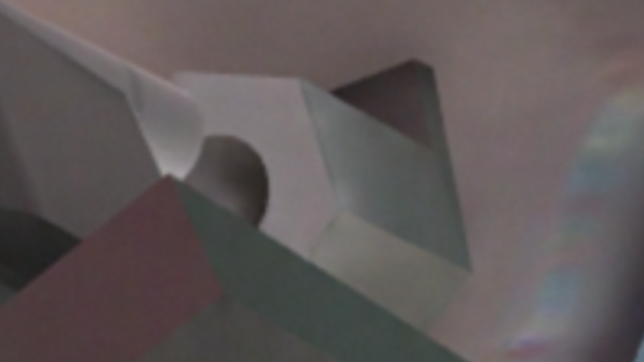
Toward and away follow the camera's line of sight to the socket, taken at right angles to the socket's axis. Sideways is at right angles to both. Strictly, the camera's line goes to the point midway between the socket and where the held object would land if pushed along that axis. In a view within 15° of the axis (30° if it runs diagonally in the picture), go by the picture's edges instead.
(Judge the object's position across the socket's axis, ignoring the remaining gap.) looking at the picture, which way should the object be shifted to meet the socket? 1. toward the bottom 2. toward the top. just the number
1

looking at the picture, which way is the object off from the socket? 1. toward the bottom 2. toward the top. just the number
2

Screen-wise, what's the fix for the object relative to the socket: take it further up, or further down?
Take it further down on the screen.

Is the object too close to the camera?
Yes.
